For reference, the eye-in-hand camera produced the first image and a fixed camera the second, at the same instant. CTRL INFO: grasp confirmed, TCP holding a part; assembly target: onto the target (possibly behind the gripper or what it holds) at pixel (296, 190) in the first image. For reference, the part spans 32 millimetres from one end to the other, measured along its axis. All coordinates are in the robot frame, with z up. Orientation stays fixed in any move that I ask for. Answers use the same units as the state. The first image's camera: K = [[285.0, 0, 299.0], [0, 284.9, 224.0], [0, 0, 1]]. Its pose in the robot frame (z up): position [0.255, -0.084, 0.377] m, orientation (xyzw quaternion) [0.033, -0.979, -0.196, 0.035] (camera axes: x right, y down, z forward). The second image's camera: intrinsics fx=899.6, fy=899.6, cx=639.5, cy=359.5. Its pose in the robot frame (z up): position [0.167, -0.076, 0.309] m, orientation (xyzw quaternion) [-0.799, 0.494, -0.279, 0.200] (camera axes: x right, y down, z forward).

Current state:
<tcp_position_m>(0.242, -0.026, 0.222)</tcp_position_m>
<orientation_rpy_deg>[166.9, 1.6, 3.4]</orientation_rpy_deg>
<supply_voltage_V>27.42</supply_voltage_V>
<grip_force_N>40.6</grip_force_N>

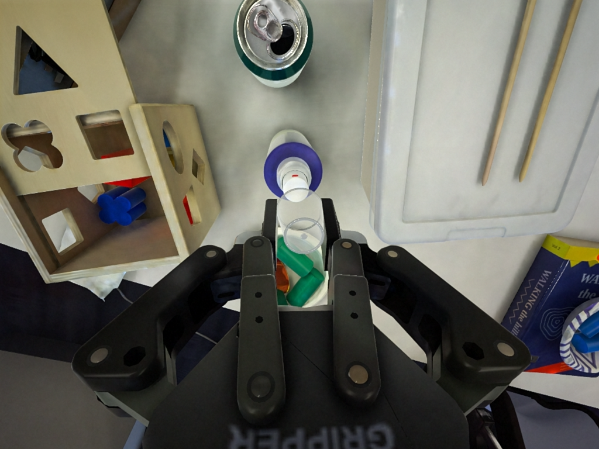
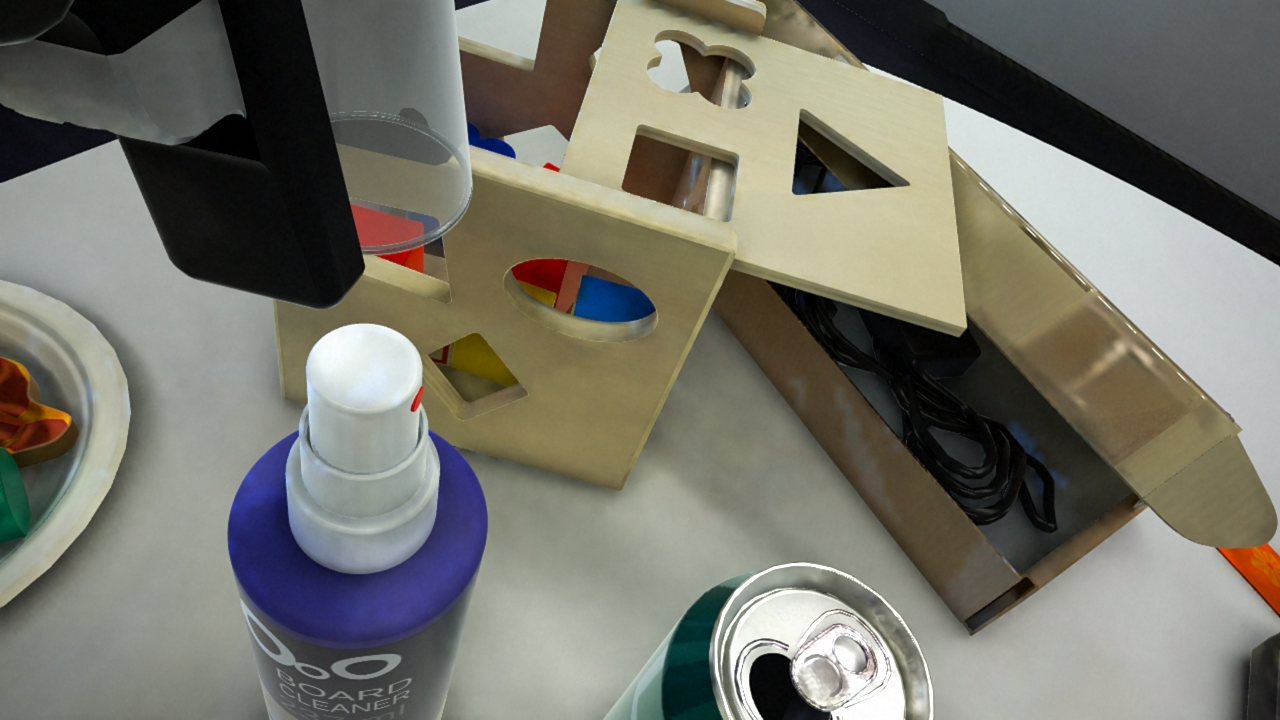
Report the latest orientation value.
[166.9, 1.6, 3.4]

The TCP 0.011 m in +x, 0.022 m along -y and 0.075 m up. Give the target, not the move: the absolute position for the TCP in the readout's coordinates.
(0.253, -0.048, 0.297)

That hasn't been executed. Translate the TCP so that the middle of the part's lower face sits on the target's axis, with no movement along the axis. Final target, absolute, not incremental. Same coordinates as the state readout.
(0.242, -0.026, 0.222)
